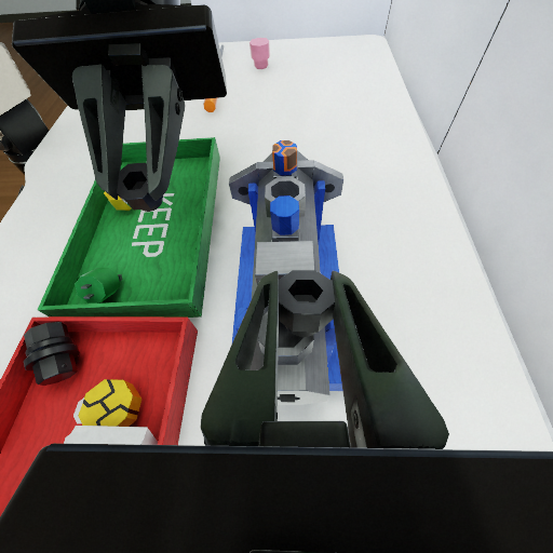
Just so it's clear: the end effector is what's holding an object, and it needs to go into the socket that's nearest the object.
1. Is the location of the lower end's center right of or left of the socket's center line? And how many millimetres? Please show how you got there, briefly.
Lower end at (302, 321), socket at (285, 328)
Gap along the axis ≈ 5.0 mm
Pushed straight in, it lands at (302, 326)
Its miss has a component of 16.7 px right
Scale that way ≈ 2.12 px/mm
Offset = 16.7 / 2.12 = 7.9 mm
So: 7.9 mm right

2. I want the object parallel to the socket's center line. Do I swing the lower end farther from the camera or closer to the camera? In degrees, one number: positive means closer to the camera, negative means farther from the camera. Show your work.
If it were straight, the object would be seen about 23° from end-on
It's seen about 38° from end-on
Its top leans 38 - 23 = 15° farther from the camera, so its lower end points closer to the camera
So: -15

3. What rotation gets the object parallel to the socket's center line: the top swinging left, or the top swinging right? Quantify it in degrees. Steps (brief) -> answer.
Lower end at (302, 321)
20 mm back along its center line: (305, 292)
If it were straight, that would be at (303, 302)
The difference has a component of 1.8 px right
At about 2.47 px/mm, that's 1.8 / 2.47 = 0.7 mm
Its top leans asin(0.7 / 20) = 2° that way, so its lower end points left
So: 2° left

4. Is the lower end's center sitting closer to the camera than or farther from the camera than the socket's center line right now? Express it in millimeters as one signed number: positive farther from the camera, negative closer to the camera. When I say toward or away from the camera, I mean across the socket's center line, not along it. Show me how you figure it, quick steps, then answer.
Lower end at (302, 321), socket at (285, 328)
Gap along the axis ≈ 5.0 mm
Pushed straight in, it lands at (302, 326)
Its miss has a component of 3.0 px farther from the camera
Scale that way ≈ 1.99 px/mm
Offset = 3.0 / 1.99 = 1.5 mm
So: 1.5
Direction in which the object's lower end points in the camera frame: [0.00, 0.72, 0.69]
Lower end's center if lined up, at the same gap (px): (285, 324)
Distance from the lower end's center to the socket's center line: 8.0 mm
